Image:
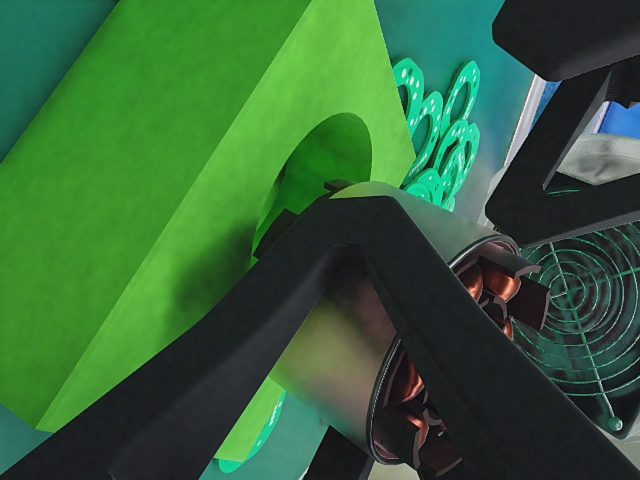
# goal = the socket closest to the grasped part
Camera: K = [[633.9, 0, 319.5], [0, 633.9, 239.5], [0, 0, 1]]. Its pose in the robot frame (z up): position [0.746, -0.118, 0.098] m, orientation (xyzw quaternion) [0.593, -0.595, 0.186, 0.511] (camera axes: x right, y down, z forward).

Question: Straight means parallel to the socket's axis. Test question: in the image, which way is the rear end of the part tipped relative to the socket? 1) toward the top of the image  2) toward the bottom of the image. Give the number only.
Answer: 2
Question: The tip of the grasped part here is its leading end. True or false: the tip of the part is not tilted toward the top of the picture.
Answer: False
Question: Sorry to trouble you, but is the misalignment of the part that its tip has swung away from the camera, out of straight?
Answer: Yes
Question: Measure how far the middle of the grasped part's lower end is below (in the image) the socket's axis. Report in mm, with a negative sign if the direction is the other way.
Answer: 11
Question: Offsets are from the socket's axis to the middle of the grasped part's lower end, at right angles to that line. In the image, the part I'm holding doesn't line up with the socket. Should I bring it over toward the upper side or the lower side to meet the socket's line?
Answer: upper
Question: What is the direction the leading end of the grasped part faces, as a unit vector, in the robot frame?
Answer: [-0.03, -0.20, -0.98]
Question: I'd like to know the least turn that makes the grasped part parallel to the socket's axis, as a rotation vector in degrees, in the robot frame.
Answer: [12, -2, 0]
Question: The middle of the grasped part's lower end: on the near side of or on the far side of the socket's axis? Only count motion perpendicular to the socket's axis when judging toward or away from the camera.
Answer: near side
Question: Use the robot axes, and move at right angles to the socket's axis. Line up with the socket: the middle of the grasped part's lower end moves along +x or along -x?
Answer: +x
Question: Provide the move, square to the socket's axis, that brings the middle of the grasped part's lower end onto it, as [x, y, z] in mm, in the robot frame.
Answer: [7.3, -10.3, 0.0]
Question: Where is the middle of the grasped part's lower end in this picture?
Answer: [315, 271]
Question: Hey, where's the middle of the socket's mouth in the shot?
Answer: [317, 215]
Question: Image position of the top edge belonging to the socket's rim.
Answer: [362, 119]
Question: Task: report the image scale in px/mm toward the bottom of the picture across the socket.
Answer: 4.5
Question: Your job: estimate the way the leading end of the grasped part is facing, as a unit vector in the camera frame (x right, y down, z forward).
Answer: [-0.71, -0.39, 0.58]
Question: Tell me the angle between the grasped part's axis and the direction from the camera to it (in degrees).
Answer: 55.6 degrees
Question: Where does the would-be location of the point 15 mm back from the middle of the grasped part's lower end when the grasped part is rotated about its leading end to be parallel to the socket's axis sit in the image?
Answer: [378, 302]
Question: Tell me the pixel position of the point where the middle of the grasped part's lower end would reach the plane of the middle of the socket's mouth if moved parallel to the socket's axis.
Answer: [284, 256]
